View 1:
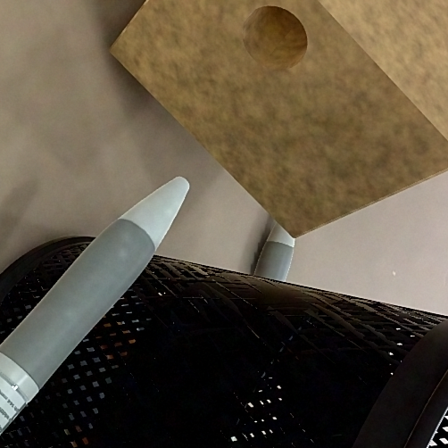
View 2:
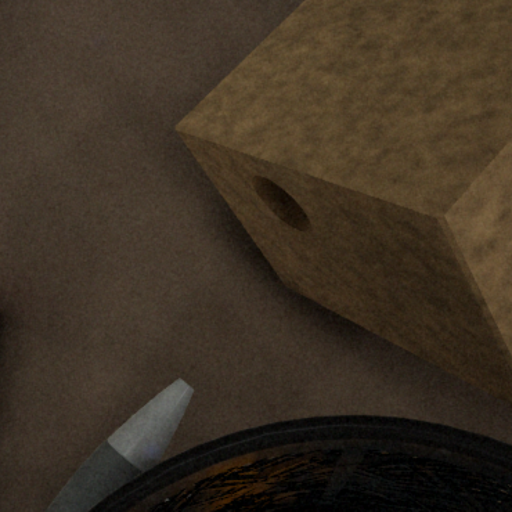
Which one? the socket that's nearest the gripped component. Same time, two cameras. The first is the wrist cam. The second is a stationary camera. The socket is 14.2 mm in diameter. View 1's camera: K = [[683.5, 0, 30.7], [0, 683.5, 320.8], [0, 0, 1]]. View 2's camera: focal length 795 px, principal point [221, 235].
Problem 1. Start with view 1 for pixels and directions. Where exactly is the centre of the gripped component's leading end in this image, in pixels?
[183, 182]
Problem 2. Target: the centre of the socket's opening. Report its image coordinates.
[273, 38]
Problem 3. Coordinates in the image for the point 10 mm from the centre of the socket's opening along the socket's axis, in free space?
[249, 67]
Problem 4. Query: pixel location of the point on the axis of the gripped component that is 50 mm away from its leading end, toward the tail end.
[17, 369]
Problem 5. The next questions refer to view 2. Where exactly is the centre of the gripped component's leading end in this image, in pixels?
[187, 383]
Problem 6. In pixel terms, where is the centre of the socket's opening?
[281, 204]
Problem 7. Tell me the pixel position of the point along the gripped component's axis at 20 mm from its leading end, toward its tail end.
[111, 478]
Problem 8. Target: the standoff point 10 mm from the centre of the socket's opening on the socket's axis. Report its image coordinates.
[244, 242]
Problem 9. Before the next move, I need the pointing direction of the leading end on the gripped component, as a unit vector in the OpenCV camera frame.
[0.62, -0.76, 0.16]
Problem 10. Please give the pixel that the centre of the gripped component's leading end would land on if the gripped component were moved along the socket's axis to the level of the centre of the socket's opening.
[319, 240]
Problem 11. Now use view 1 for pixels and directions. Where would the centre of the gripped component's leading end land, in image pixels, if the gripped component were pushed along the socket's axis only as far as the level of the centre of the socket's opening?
[269, 78]
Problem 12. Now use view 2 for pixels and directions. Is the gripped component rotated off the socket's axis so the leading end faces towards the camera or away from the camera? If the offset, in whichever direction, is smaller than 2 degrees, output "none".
towards
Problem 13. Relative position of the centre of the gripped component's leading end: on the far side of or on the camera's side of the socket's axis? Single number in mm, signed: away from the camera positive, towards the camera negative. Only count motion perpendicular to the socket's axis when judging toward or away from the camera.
0
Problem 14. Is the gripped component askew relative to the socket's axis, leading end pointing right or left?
left
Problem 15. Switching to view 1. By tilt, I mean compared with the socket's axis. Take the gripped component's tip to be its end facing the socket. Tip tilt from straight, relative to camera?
6° toward the camera.
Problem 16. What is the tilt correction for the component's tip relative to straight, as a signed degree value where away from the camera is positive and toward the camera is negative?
+6°
